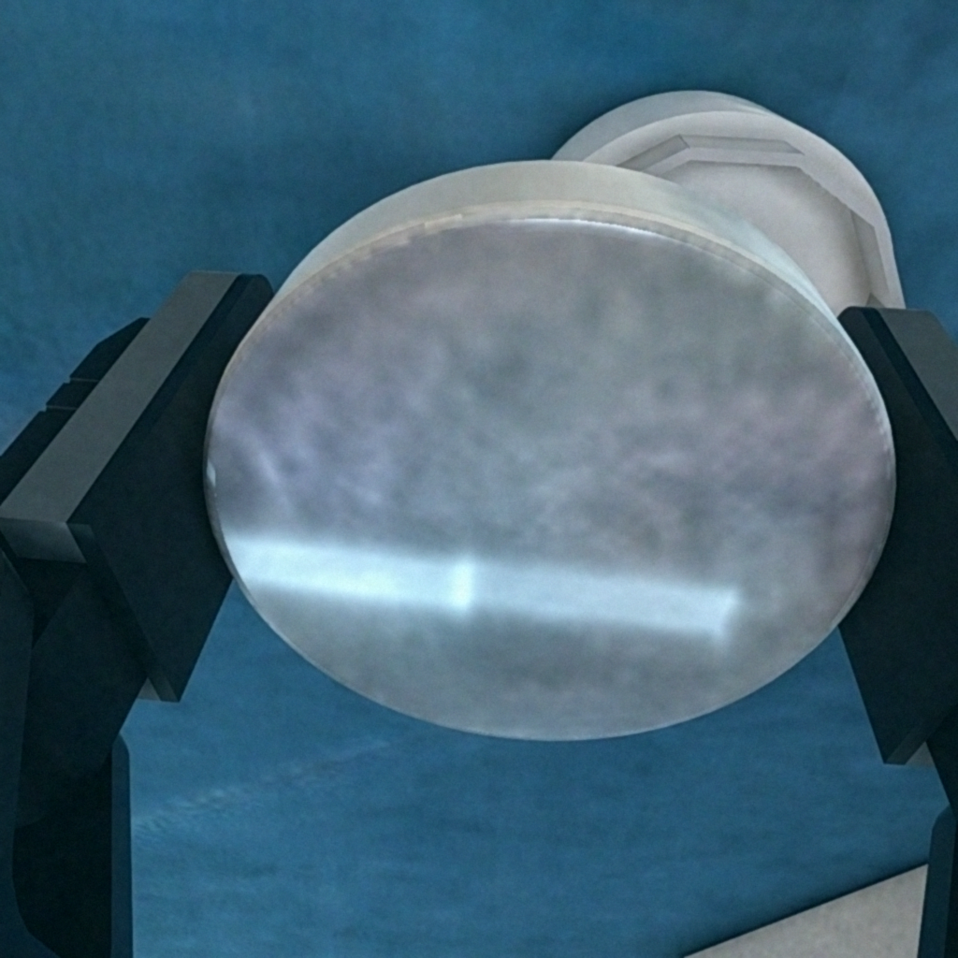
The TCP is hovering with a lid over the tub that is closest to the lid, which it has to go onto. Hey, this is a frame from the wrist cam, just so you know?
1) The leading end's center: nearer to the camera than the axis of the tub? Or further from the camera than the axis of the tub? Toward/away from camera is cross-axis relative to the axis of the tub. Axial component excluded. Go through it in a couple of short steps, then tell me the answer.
Leading end at (537, 464), tub at (701, 347)
Gap along the axis ≈ 34.5 mm
Pushed straight on, it lands at (540, 330)
Its miss has a component of 53.8 px nearer to the camera
Scale that way ≈ 6.7 px/mm
Offset = 53.8 / 6.7 = 8.0 mm
So: nearer
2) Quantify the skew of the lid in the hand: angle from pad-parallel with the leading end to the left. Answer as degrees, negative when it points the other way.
0
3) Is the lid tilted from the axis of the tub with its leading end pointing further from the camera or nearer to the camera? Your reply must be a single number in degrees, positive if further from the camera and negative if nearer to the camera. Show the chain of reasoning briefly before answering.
If it were straight, the lid would be seen about 33° from end-on
It's seen about 36° from end-on
Its rear end leans 36 - 33 = 3° further from the camera, so its leading end points nearer to the camera
So: -3
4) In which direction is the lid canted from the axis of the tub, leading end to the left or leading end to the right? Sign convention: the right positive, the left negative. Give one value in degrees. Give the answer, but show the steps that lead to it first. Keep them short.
Leading end at (537, 464)
10 mm back along its center line: (534, 530)
If it were straight, that would be at (535, 525)
The difference has a component of 2.6 px to the left
At about 11.13 px/mm, that's 2.6 / 11.13 = 0.2 mm
Its rear end leans asin(0.2 / 10) = 1° that way, so its leading end points to the right
So: 1
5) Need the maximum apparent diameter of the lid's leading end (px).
605 px
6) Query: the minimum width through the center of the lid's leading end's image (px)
498 px
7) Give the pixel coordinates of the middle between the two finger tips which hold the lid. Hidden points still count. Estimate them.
(542, 378)
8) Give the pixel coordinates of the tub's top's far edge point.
(723, 498)
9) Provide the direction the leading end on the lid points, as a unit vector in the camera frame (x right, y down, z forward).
[0.08, -0.61, 0.79]
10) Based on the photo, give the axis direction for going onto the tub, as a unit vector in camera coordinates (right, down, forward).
[0.08, -0.55, 0.83]
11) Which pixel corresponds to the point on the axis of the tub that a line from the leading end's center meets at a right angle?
(761, 489)
